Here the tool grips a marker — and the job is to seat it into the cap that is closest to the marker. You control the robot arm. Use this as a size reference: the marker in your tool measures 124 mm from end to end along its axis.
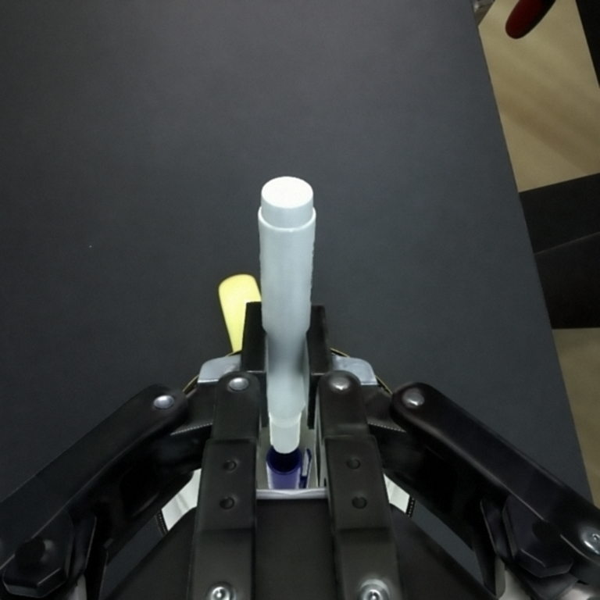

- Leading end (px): [284, 440]
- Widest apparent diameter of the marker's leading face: 29 px
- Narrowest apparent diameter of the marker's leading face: 26 px
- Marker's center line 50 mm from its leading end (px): [285, 368]
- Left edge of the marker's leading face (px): [270, 440]
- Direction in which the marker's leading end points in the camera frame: [-0.03, 0.68, 0.73]
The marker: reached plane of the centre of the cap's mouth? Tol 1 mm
No
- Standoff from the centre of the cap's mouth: 19 mm
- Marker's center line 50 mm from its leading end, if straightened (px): [284, 366]
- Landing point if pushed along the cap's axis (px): [284, 461]
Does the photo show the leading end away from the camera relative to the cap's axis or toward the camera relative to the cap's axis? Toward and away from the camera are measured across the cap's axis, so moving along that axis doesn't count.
Toward
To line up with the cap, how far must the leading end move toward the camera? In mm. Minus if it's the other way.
-2
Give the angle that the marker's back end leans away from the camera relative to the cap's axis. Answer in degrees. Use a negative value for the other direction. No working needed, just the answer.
-1
